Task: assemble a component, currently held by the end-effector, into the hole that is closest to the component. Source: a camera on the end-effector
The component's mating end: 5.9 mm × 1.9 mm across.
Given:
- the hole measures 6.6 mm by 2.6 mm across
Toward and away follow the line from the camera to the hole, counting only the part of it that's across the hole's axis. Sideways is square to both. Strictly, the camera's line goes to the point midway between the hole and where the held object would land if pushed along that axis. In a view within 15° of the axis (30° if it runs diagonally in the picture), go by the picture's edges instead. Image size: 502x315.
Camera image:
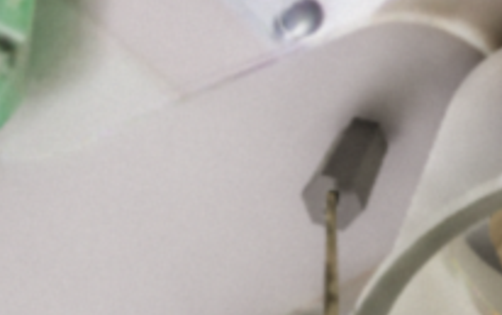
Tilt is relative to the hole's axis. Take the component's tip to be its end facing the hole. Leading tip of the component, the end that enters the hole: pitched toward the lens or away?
Away
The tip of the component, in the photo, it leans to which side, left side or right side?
left
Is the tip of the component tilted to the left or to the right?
The tip is tilted to the left.
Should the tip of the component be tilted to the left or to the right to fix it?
The tip should be tilted to the right.
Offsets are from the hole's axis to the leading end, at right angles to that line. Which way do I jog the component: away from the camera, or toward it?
away
